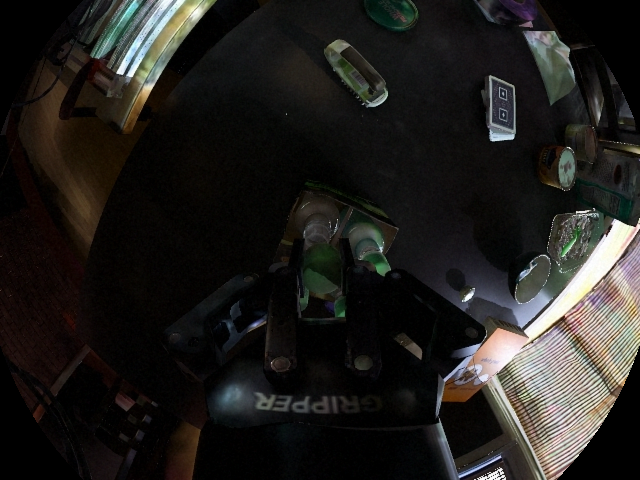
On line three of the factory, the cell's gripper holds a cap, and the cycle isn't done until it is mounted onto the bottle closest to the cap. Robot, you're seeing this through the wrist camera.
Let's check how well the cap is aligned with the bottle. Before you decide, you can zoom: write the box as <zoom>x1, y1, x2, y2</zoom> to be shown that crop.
<zoom>280, 210, 380, 310</zoom>
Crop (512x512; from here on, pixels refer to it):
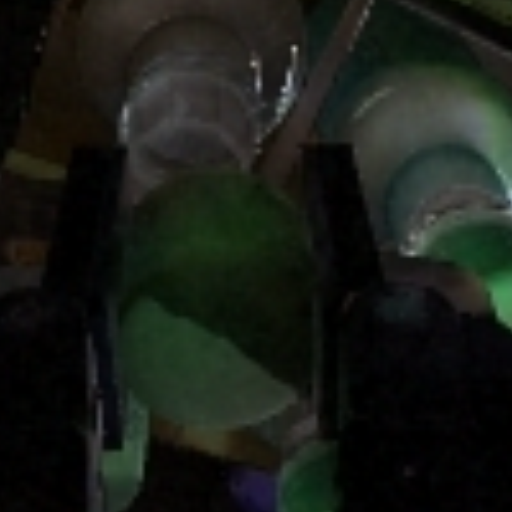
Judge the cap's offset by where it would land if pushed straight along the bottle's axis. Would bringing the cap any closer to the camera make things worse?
Yes
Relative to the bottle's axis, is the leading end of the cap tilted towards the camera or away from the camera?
Towards
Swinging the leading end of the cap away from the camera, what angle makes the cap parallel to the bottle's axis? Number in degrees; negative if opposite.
+4
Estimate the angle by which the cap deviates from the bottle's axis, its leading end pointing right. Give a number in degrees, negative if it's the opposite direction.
0
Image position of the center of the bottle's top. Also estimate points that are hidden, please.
[186, 177]
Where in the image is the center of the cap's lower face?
[215, 250]
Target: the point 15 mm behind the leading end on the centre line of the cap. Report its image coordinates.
[215, 313]
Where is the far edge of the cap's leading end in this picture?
[213, 327]
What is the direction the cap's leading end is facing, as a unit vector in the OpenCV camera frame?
[0.00, -0.44, 0.90]
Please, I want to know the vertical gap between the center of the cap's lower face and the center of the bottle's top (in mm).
29
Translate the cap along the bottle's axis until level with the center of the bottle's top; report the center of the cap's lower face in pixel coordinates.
[214, 164]
